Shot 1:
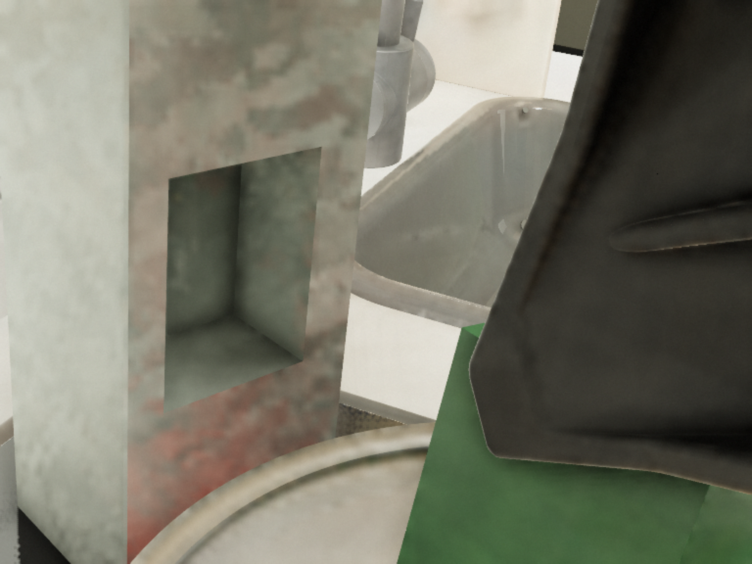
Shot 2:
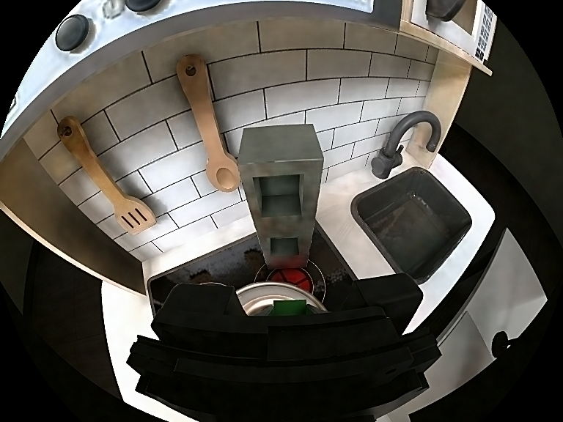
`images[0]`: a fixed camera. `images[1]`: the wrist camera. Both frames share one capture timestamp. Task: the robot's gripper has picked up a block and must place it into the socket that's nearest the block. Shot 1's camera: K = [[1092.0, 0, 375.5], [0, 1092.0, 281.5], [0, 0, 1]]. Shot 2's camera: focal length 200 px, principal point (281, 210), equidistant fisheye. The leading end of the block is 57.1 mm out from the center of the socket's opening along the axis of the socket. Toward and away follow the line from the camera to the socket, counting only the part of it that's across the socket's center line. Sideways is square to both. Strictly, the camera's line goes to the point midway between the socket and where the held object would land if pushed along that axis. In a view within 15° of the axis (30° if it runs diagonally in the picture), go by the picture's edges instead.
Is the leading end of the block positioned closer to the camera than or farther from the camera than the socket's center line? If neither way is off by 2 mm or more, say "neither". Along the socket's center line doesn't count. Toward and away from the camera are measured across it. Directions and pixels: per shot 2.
neither
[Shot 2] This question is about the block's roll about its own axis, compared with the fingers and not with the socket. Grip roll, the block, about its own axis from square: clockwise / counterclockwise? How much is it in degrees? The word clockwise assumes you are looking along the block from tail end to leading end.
Clockwise, 7°
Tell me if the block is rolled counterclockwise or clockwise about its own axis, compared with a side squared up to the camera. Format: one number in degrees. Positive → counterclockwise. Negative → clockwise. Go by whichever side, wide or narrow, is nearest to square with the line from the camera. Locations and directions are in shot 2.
-7
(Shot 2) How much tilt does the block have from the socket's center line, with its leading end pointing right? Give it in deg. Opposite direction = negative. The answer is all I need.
1
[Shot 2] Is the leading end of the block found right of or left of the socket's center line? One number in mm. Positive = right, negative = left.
0
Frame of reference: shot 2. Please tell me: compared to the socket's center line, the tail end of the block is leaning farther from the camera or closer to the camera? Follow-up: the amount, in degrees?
Farther, 1°
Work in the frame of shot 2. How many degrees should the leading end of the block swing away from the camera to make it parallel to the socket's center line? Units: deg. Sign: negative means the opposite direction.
1
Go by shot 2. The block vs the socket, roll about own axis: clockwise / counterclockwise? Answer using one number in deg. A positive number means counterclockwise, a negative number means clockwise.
-8
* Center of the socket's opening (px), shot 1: (242, 279)
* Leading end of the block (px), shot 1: (489, 436)
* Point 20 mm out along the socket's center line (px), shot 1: (317, 327)
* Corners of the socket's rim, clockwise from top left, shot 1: (168, 178), (321, 146), (302, 361), (163, 413)
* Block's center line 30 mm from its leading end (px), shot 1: (666, 557)
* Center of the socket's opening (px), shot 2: (284, 247)
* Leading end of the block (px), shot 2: (287, 303)
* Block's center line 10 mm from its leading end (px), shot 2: (287, 314)
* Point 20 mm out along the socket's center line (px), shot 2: (285, 265)
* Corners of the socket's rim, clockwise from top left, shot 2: (266, 238), (300, 236), (299, 254), (270, 256)
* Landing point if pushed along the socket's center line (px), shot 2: (284, 247)
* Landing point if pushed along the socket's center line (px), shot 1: (244, 278)
